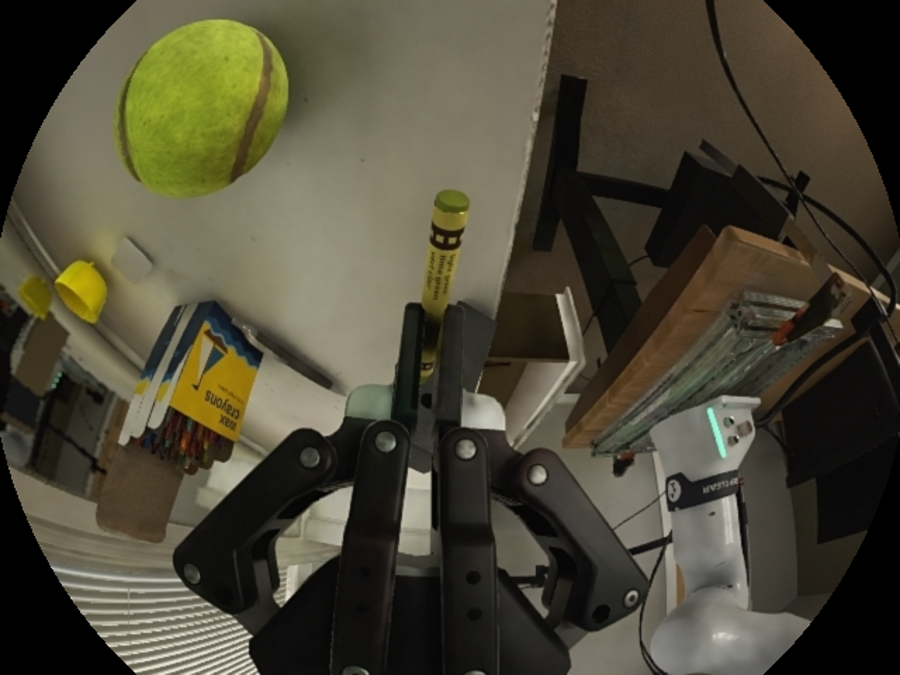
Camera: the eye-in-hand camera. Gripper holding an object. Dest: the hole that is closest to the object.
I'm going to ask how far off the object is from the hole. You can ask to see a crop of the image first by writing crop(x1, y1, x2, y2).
crop(340, 310, 490, 460)
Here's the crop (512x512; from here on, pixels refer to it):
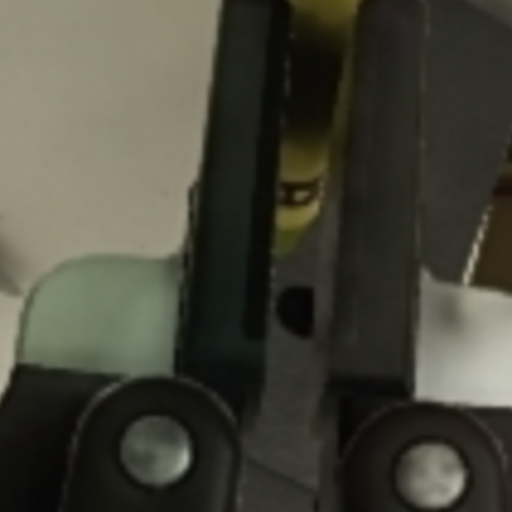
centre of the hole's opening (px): (302, 311)
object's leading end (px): (279, 247)
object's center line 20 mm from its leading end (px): (291, 173)
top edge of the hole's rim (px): (303, 285)
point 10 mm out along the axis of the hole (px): (331, 285)
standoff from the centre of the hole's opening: 8 mm
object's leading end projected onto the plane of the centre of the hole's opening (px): (258, 270)
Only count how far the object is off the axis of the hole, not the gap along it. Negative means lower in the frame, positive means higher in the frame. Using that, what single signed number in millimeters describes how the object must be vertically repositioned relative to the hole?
-5 mm
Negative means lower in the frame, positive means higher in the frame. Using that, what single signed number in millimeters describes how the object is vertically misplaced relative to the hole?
+5 mm
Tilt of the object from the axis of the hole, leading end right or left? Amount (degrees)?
16 degrees right
